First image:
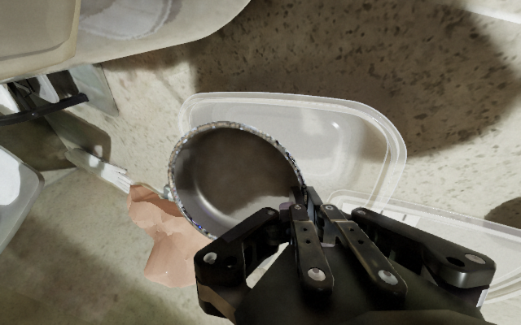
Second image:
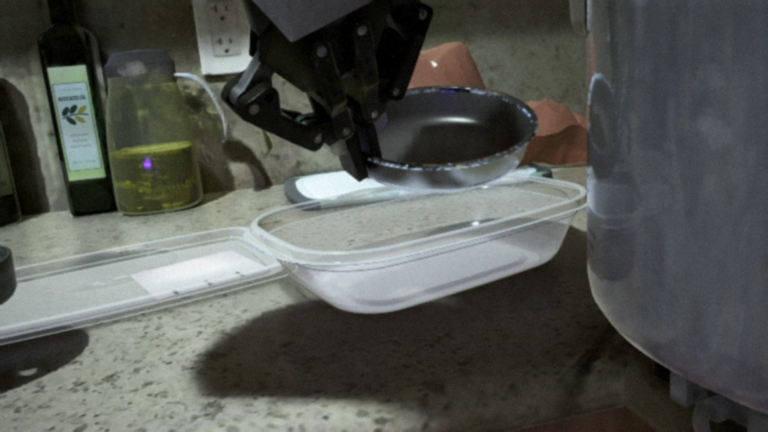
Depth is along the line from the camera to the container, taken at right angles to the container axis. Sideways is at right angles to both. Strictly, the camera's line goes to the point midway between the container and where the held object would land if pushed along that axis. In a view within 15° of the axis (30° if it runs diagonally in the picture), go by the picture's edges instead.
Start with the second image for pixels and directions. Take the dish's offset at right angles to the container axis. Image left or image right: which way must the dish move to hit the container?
Image left
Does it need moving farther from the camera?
No.
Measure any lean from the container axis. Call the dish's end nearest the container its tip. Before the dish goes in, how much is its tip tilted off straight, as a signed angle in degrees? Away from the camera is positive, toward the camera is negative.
+19°
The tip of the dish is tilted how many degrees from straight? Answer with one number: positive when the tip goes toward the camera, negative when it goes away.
-19°
